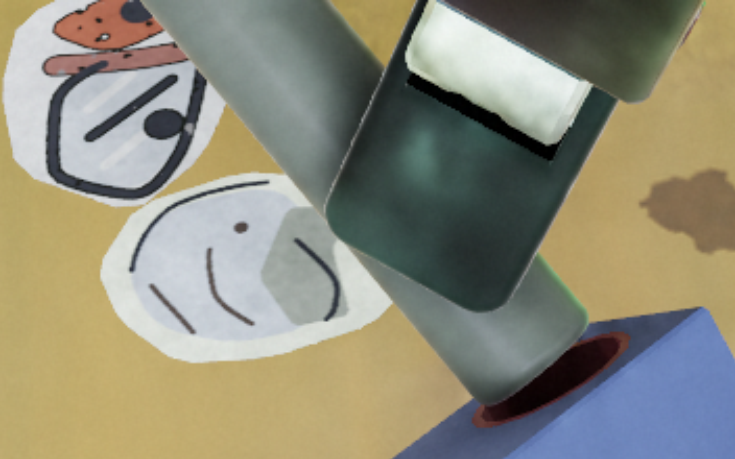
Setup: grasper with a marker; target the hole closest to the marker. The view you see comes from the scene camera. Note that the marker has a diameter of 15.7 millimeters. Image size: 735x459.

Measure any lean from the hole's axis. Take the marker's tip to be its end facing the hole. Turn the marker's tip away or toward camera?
away
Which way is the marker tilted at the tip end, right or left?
Right
